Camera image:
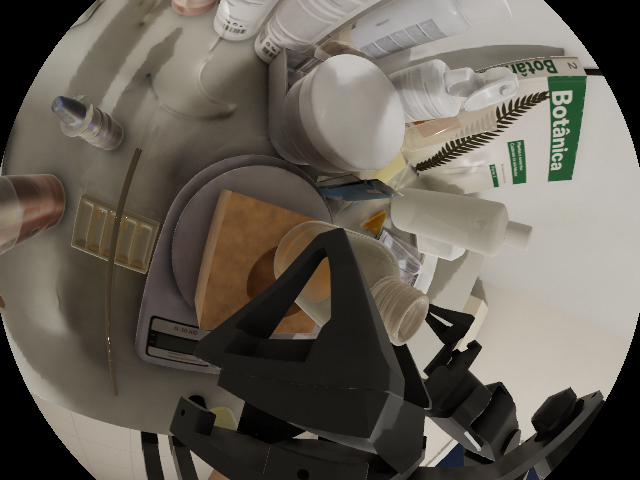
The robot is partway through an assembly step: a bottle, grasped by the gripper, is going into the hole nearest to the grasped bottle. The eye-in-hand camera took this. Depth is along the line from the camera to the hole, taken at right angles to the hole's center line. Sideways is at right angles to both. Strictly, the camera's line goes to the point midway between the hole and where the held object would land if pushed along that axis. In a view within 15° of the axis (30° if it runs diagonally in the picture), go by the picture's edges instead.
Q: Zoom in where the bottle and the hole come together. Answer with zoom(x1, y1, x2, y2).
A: zoom(190, 110, 490, 410)
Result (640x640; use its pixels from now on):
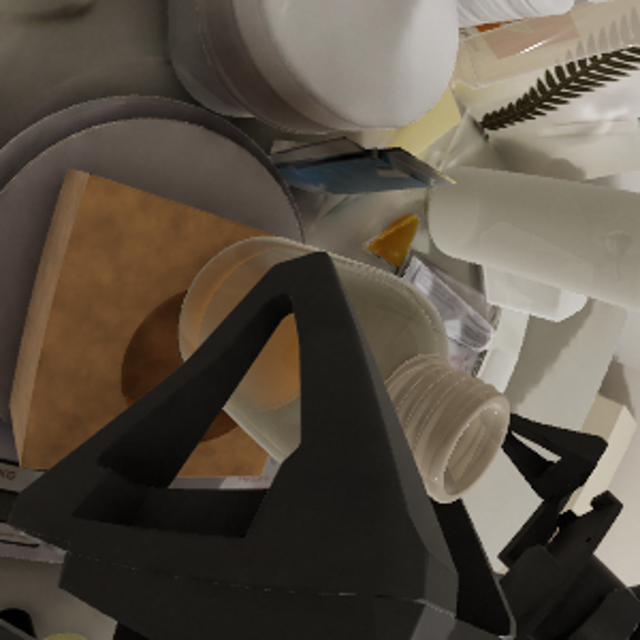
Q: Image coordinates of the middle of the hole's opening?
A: [205, 369]
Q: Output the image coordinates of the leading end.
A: [253, 318]
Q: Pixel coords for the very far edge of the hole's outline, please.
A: [258, 406]
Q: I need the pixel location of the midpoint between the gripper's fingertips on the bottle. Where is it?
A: [352, 336]
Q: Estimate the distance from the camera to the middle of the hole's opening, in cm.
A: 15.7 cm
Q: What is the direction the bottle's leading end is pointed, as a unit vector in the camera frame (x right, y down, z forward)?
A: [-0.55, -0.25, 0.80]
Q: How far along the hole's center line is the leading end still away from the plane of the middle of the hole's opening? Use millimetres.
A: 2.6 mm
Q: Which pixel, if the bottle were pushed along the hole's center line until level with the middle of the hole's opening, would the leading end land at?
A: [249, 315]
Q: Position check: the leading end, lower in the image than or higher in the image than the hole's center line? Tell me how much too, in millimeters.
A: higher, 22.8 mm
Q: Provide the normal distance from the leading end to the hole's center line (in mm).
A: 22.9 mm
